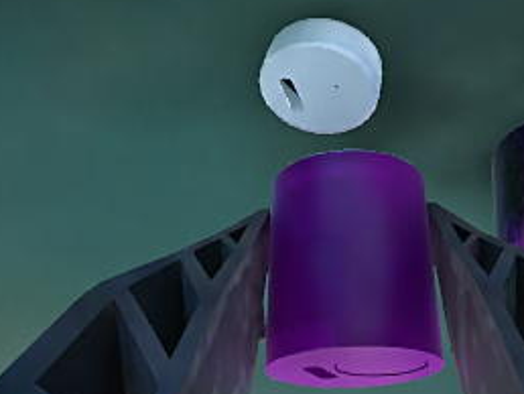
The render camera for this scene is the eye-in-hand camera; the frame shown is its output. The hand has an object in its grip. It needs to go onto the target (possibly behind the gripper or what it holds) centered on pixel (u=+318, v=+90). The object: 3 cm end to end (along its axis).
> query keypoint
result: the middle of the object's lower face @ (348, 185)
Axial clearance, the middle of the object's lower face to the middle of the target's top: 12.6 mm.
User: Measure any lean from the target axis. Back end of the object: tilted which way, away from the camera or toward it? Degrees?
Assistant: Away from the camera, 15°
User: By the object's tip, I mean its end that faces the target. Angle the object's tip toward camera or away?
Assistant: away
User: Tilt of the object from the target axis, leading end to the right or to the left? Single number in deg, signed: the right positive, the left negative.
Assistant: -12
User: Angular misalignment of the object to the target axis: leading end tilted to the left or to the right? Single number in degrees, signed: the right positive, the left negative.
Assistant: -12
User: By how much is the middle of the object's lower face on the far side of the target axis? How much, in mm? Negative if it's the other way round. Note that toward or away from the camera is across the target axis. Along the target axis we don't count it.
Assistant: 9.6
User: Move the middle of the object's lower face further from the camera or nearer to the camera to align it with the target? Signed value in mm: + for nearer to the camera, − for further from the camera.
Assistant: 9.6
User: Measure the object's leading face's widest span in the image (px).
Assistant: 151
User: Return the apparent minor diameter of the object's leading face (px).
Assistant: 67
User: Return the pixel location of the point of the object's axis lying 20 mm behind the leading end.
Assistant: (352, 300)
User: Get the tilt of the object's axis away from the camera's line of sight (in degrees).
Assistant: 65
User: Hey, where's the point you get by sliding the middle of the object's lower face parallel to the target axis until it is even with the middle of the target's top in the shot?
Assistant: (356, 136)
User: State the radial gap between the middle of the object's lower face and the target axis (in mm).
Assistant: 13.2
